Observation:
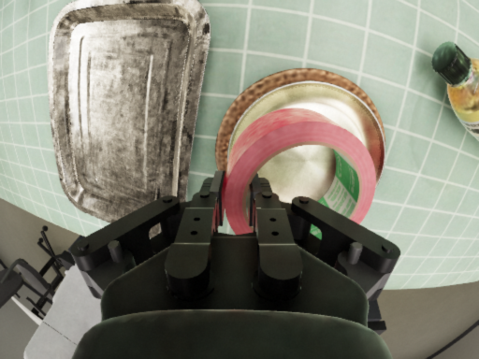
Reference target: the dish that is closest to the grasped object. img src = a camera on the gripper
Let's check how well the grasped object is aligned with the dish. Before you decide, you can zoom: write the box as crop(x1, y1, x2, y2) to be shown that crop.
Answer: crop(150, 40, 440, 330)
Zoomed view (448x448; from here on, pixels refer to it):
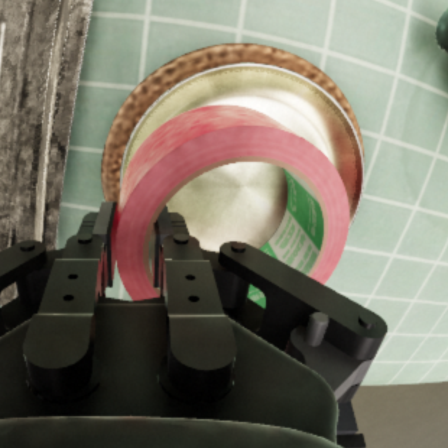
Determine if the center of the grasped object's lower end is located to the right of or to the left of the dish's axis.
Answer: left
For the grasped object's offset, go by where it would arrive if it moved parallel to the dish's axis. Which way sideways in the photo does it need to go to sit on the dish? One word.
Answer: right
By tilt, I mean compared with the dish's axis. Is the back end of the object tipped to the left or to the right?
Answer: right
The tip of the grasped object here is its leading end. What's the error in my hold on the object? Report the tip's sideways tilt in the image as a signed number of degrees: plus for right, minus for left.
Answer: -9°
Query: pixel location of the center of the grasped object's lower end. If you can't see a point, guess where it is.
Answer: (219,204)
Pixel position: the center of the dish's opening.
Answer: (247,195)
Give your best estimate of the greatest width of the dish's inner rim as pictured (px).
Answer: 237
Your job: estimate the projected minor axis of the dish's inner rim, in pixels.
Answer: 219
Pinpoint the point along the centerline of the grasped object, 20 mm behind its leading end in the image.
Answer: (228,223)
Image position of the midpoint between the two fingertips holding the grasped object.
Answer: (133,228)
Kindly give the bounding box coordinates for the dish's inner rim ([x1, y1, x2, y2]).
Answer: [124, 69, 360, 289]
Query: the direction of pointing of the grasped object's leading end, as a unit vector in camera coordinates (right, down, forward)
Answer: [0.00, -0.46, 0.89]
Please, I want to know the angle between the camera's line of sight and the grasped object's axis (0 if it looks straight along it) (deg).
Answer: 29
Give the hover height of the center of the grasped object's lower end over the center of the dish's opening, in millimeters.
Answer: 10.6
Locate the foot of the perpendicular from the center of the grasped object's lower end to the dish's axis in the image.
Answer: (250,204)
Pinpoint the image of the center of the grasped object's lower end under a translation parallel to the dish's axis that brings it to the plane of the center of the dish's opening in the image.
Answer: (218,195)
